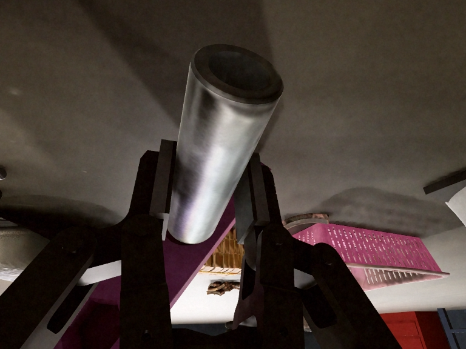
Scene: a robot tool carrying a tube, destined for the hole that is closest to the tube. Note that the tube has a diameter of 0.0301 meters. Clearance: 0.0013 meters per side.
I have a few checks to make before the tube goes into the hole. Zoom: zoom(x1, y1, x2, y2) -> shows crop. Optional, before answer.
zoom(120, 70, 350, 300)
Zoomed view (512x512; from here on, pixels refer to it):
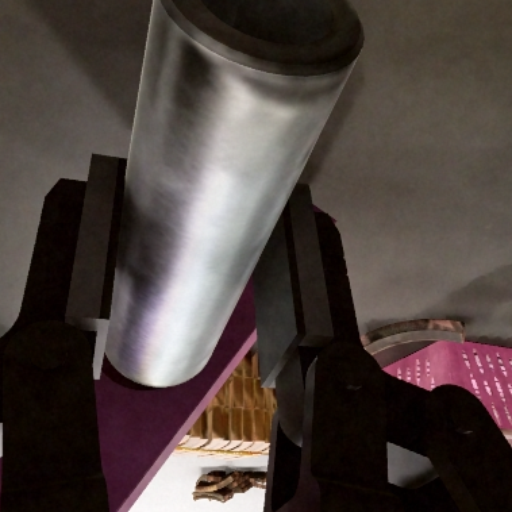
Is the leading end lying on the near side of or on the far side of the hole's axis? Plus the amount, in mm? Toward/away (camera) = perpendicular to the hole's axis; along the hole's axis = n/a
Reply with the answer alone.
near side, 6.4 mm
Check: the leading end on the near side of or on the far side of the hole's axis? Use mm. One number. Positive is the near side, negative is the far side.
6.4
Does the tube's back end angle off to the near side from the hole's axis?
no
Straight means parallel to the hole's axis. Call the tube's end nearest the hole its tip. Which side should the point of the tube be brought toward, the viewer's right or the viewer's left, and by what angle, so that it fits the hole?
The viewer's right, 3°
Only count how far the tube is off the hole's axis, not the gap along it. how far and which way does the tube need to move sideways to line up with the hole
3.2 mm left
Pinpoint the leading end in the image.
(158, 334)
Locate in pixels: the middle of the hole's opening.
(146, 336)
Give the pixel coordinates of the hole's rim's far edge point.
(156, 287)
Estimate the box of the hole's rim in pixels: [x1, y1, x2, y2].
[90, 286, 200, 390]
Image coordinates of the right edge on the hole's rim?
(200, 345)
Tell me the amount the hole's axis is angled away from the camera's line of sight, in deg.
21°
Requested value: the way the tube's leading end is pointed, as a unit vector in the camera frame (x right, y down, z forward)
[-0.26, 0.59, 0.76]
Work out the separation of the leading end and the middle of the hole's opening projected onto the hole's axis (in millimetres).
19.5 mm
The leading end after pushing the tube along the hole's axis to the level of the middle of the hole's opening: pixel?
(153, 358)
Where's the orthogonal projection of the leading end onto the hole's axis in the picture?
(150, 311)
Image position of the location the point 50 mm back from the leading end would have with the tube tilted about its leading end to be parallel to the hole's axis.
(177, 244)
